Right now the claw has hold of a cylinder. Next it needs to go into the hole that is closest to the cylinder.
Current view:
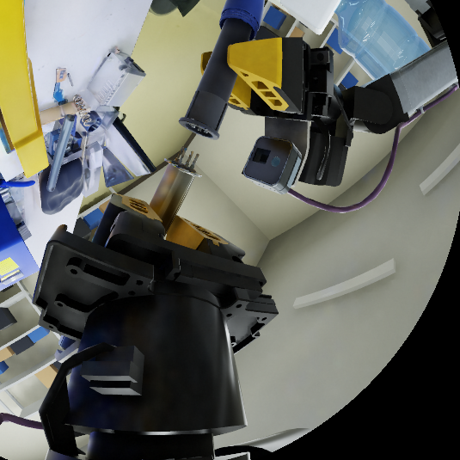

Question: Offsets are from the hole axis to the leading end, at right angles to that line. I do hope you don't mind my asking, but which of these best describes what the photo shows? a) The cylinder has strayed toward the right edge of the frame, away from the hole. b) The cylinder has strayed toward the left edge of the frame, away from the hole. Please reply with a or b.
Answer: a
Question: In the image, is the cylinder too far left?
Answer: No
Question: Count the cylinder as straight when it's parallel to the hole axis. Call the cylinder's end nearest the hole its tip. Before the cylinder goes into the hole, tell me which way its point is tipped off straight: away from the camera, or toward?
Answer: Toward
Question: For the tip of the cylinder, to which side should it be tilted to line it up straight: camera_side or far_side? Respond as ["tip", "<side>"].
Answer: ["tip", "far_side"]
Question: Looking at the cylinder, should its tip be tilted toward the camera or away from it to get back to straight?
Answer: away
